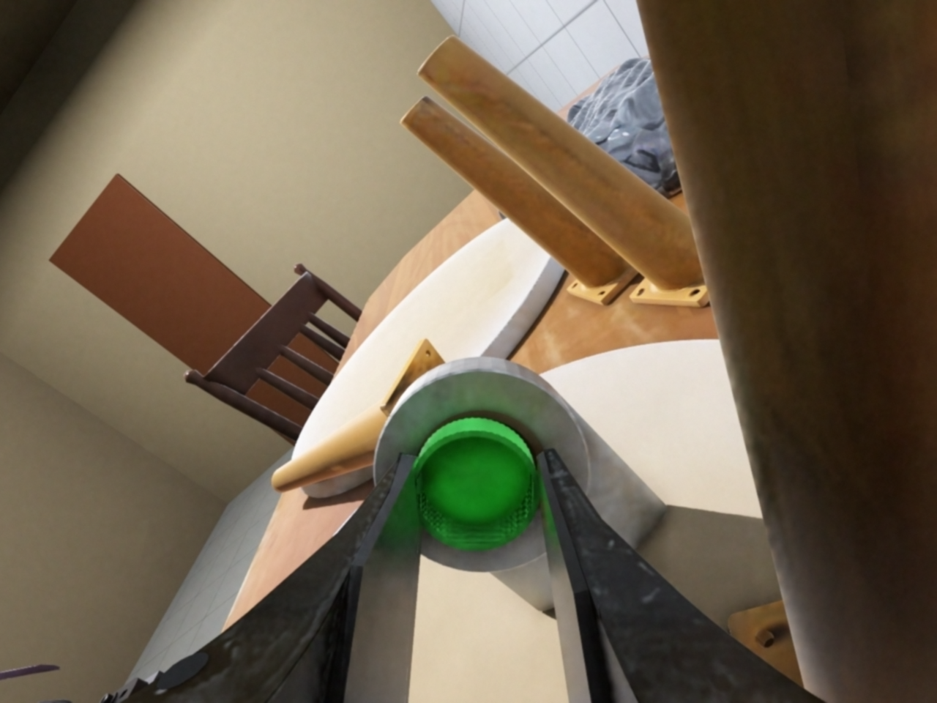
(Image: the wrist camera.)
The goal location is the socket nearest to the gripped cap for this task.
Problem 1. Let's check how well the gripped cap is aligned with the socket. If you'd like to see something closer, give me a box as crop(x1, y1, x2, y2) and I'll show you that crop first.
crop(320, 340, 580, 600)
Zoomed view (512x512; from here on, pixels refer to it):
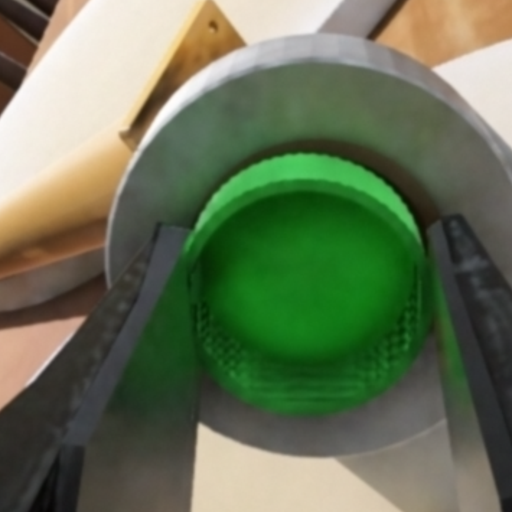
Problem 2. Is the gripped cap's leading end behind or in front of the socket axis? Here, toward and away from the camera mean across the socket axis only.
In front
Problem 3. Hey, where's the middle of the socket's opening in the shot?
(317, 267)
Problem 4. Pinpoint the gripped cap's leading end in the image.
(306, 260)
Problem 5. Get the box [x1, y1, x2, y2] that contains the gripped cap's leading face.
[190, 150, 421, 365]
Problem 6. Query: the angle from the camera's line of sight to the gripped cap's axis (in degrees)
25
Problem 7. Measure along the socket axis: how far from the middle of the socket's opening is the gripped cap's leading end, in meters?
0.0033 m
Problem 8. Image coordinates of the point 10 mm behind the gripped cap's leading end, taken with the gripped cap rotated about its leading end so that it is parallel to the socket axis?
(305, 292)
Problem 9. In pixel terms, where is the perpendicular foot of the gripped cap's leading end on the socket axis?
(317, 277)
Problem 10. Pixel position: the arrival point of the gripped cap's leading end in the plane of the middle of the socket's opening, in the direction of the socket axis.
(306, 250)
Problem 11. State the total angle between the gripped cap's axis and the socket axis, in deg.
1
